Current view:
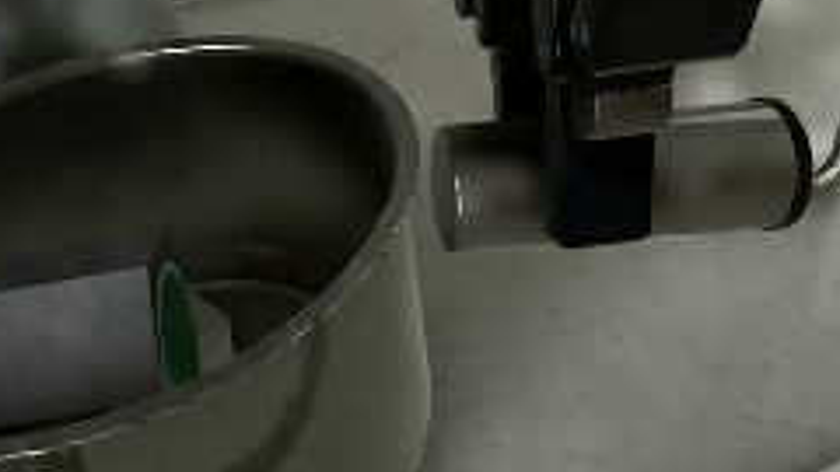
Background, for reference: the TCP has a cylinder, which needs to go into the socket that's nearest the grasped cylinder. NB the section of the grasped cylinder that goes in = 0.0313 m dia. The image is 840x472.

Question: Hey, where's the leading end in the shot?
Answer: (441, 189)
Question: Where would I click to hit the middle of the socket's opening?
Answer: (181, 341)
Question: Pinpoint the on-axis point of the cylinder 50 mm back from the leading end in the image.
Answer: (644, 173)
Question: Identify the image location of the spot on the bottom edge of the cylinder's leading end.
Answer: (447, 253)
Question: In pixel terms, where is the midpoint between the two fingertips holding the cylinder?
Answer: (566, 213)
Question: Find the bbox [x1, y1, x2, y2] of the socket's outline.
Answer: [160, 270, 199, 414]
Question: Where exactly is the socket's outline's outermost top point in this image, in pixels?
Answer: (170, 270)
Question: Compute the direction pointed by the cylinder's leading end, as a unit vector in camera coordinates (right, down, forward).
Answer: [-1.00, 0.08, -0.02]
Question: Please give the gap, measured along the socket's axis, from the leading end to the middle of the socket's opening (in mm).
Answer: 70 mm
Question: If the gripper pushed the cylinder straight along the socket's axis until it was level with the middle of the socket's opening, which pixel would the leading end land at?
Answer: (159, 239)
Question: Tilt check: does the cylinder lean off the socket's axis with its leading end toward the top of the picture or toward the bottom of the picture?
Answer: up
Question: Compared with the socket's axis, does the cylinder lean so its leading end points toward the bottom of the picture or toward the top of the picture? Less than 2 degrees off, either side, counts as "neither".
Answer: up
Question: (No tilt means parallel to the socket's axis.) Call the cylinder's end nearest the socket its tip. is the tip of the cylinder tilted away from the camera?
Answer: no
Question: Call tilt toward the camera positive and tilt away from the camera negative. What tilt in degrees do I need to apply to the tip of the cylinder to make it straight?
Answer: -4°
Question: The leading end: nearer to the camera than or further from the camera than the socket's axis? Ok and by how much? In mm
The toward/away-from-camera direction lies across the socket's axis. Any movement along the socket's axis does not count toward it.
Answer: Hard to tell from this view: probably between 17 mm nearer and 1 mm nearer. I'd look again from closer, or from another side.
